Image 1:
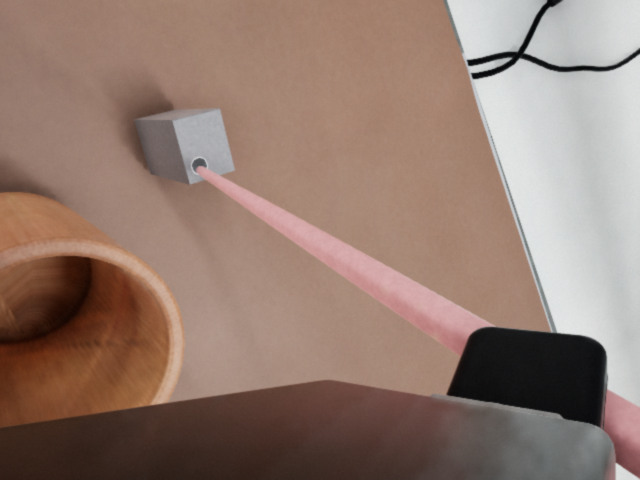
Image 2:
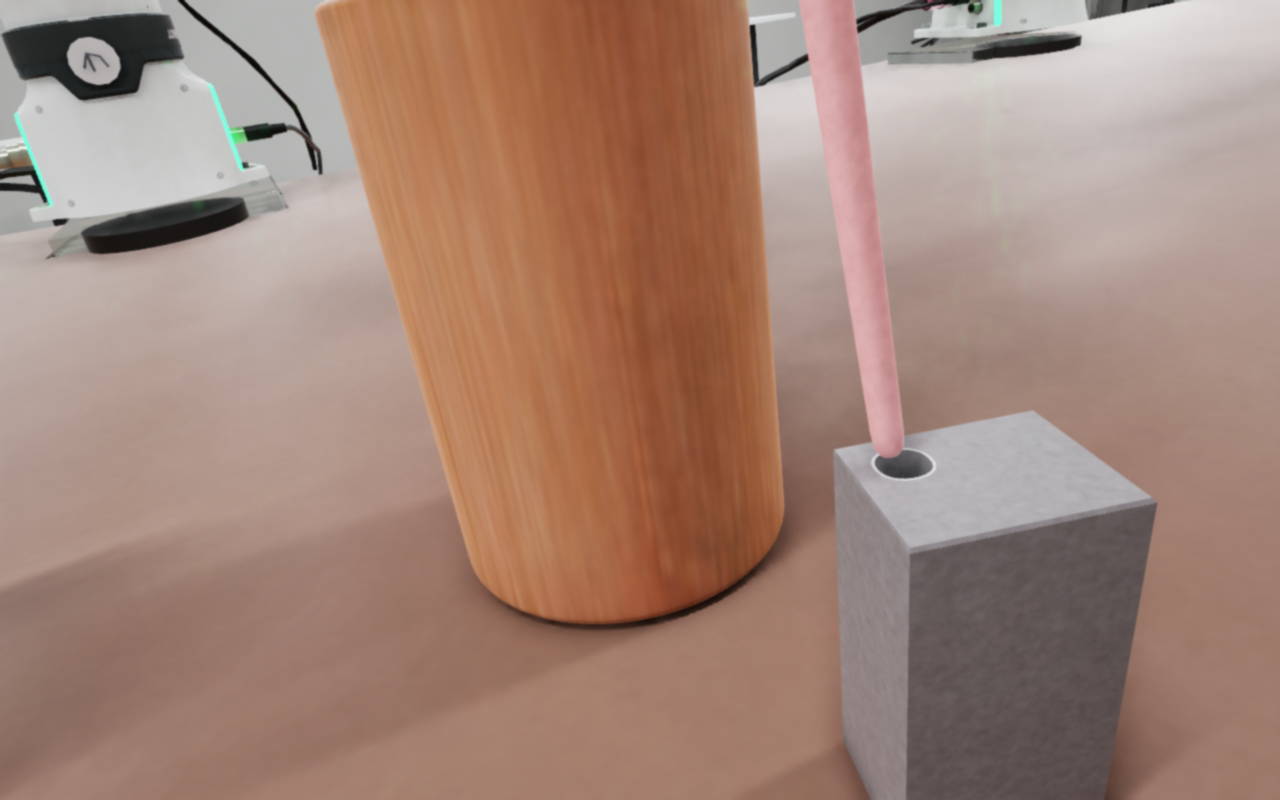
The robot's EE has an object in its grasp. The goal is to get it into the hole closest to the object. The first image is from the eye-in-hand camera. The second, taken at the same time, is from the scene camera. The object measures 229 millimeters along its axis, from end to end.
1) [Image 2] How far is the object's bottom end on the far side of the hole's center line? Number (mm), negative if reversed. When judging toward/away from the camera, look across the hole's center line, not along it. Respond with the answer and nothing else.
0.3
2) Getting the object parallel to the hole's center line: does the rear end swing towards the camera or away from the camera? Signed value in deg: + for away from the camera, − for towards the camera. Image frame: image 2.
-3.8
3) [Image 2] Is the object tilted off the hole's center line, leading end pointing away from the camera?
no
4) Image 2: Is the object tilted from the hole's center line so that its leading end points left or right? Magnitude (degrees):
right, 6.9°
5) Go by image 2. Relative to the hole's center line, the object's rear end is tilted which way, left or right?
left
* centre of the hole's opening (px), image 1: (199, 165)
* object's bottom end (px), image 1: (199, 169)
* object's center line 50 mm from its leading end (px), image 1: (237, 193)
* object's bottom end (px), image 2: (890, 456)
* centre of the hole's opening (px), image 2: (903, 463)
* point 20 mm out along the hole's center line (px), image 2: (904, 325)
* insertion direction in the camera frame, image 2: [0.14, 0.89, 0.44]
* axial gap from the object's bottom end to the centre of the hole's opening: 0.9 mm
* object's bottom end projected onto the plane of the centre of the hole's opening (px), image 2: (890, 462)
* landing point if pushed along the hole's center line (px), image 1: (198, 169)
